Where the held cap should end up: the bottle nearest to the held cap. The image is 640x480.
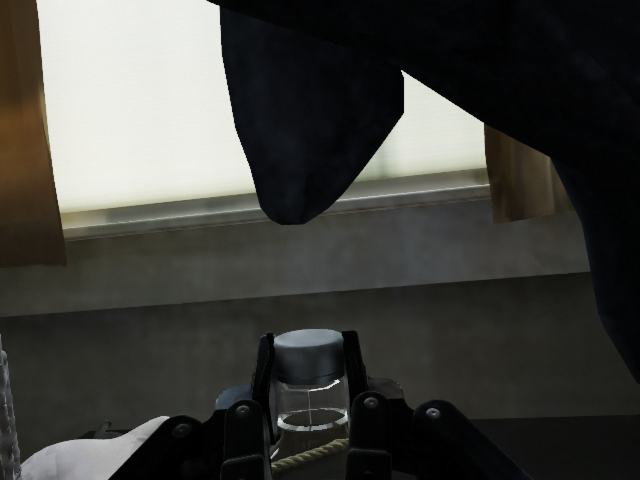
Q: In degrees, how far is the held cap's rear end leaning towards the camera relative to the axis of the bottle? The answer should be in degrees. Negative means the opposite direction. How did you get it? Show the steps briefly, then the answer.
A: If it were straight, the held cap would be seen about 76° from end-on
It's seen about 71° from end-on
Its rear end leans 76 - 71 = 5° towards the camera, so its lower end points away from the camera
Answer: 5
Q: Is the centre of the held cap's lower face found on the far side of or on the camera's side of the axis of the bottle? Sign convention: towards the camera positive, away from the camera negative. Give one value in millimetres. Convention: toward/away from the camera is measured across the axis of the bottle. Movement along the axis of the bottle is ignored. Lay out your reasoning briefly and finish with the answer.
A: Lower end at (310, 372), bottle at (310, 382)
Gap along the axis ≈ 5.0 mm
Pushed straight on, it lands at (311, 385)
Its miss has a component of 2.4 px towards the camera
Scale that way ≈ 0.7 px/mm
Offset = 2.4 / 0.7 = 3.4 mm
Answer: 3.4
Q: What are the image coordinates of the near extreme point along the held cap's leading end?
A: (311, 385)
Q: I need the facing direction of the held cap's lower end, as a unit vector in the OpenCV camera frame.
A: [0.06, 1.00, 0.07]
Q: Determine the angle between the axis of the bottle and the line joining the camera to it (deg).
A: 75°
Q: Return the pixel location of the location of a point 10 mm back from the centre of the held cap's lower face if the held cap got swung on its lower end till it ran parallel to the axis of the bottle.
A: (308, 346)
